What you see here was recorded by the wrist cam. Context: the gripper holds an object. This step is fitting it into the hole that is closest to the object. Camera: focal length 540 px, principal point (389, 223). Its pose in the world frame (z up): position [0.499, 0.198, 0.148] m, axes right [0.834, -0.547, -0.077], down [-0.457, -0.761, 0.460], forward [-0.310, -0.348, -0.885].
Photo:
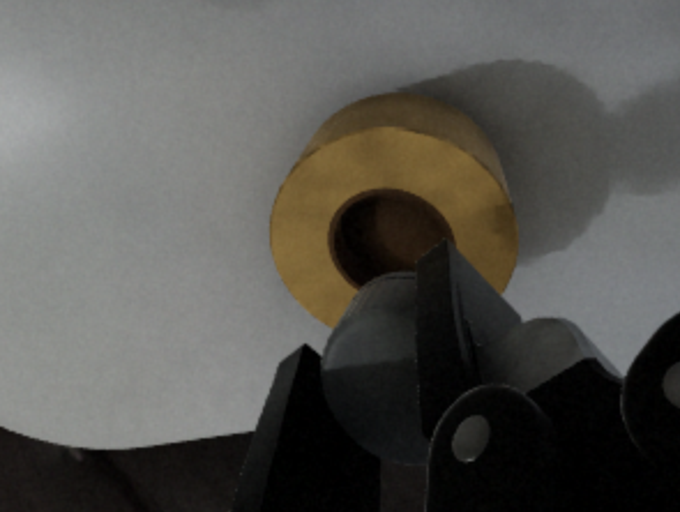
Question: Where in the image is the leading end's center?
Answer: (414, 343)

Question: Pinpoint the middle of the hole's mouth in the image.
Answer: (391, 248)

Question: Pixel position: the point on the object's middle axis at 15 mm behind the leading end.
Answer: (399, 384)

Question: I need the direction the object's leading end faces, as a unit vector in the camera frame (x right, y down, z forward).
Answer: [0.20, -0.24, 0.95]

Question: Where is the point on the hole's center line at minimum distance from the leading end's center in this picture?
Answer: (378, 340)

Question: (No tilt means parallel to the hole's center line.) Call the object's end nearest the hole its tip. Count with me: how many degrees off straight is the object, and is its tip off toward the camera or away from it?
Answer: 12.3 degrees, away from the camera.

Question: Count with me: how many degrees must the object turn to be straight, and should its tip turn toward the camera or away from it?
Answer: 12.3 degrees, toward the camera.

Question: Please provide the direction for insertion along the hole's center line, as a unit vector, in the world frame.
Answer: [0.00, 0.00, -1.00]

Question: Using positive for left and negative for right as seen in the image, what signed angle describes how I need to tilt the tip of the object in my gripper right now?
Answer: 8.3°

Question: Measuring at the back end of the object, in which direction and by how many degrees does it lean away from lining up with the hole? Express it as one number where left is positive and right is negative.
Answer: +8.3°

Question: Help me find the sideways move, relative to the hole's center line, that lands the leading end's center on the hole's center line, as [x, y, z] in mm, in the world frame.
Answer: [-5.6, 3.9, 0.0]

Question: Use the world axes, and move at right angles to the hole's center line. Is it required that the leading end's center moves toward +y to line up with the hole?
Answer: Yes

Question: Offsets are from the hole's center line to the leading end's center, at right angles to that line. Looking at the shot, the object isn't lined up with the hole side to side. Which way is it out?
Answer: Right

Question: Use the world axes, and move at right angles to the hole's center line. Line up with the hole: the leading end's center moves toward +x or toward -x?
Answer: -x
